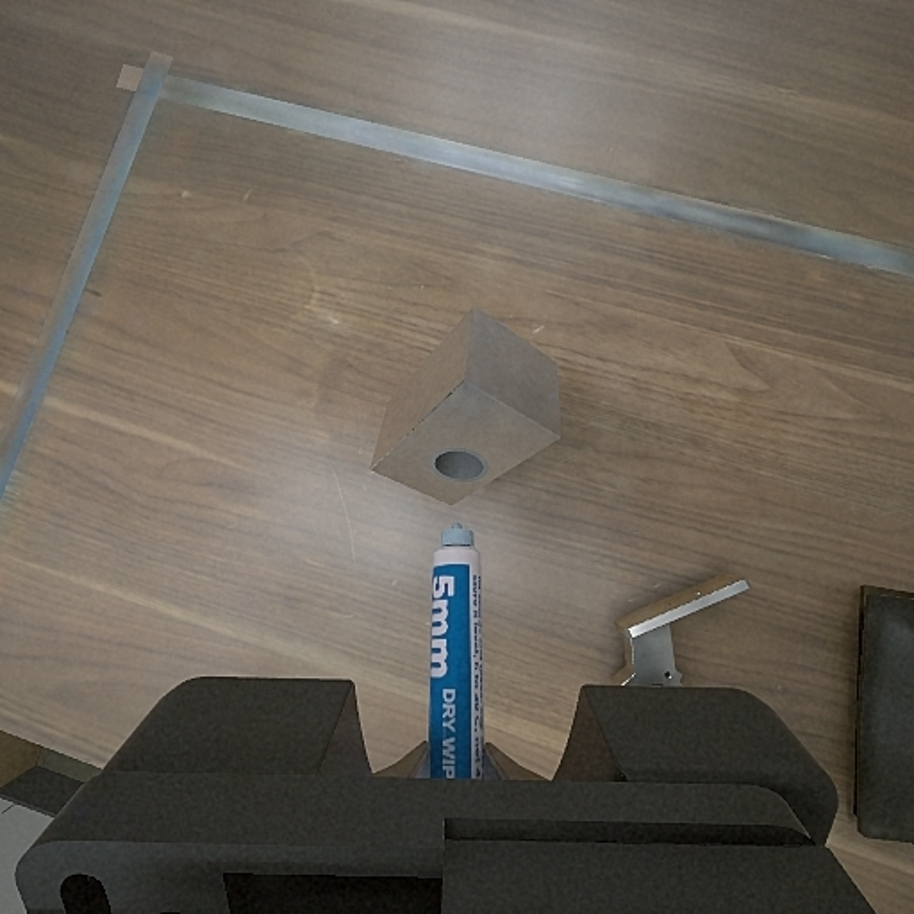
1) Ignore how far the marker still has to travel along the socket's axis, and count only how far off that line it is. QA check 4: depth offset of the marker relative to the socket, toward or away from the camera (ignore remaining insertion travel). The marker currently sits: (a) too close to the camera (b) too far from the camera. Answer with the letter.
a
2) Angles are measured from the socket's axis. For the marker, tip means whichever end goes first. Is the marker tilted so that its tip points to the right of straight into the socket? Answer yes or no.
no
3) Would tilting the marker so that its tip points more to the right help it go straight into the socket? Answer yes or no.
yes
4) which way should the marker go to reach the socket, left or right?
left
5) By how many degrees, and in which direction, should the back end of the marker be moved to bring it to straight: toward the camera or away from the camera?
10°, toward the camera
